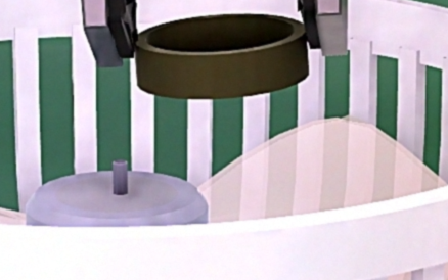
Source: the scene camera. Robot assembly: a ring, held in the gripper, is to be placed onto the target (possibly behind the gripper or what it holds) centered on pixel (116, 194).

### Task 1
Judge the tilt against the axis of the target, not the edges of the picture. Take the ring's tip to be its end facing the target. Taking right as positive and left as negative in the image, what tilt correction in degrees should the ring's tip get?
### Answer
-4°

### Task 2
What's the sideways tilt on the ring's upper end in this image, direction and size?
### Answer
Left, 4°

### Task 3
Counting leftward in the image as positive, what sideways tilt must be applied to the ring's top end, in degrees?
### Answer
-4°

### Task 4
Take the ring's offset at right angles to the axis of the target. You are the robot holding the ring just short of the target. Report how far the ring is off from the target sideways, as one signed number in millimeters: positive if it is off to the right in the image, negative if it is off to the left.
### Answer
+17.9 mm

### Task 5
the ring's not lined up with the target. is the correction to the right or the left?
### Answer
to the left

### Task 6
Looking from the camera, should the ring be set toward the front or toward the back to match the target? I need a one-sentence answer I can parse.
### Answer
It should be set toward the back.

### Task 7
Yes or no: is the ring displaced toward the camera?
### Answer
Yes
